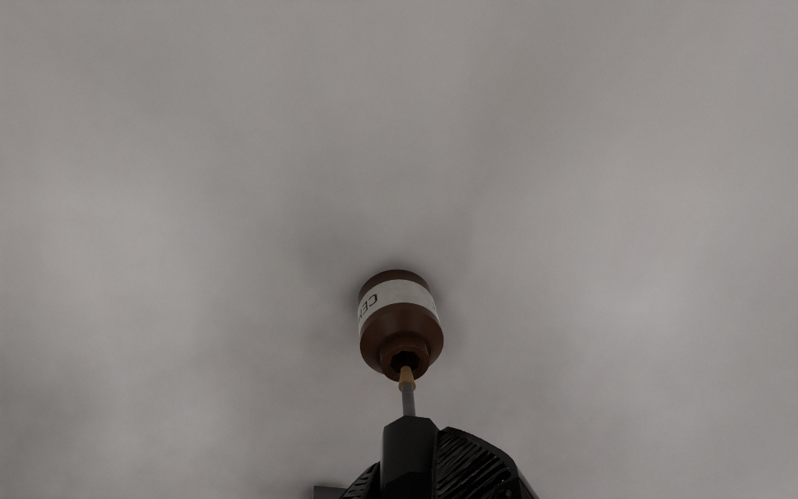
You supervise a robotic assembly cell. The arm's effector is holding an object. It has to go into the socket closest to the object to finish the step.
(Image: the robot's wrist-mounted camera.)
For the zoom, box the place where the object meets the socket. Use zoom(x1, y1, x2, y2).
zoom(370, 330, 480, 440)
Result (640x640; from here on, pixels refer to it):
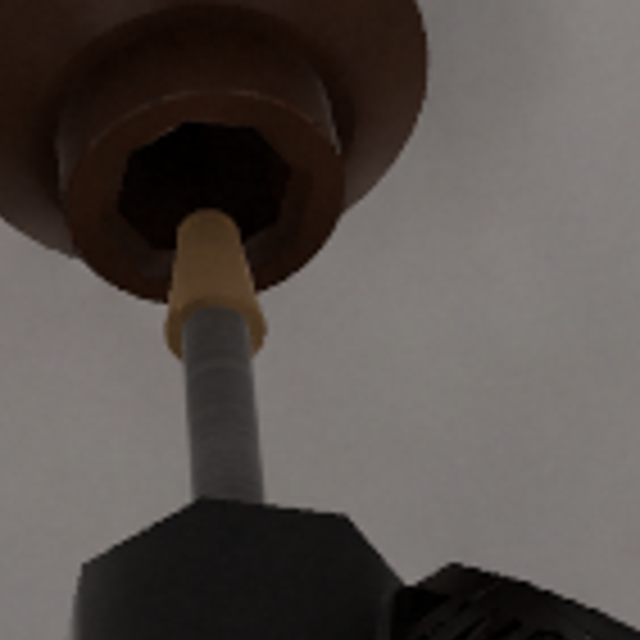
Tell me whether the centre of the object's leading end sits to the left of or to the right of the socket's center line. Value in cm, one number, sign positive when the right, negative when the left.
-0.02
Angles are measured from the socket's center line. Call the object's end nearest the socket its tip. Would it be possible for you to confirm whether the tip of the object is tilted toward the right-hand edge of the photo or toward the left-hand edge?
It is tilted toward the right-hand edge.
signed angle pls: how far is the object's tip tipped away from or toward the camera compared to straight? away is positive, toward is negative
+6°
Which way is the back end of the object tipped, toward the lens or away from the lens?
Toward the lens
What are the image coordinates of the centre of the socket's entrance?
(205, 202)
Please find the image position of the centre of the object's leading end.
(206, 221)
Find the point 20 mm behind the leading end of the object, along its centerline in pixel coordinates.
(220, 394)
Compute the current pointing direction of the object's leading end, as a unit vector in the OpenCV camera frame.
[-0.04, -0.40, 0.91]
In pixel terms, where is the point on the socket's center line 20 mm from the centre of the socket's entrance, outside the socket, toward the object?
(237, 390)
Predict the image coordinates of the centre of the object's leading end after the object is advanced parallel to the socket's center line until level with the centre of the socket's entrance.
(202, 198)
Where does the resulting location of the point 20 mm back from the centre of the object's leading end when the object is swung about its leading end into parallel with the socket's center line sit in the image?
(238, 413)
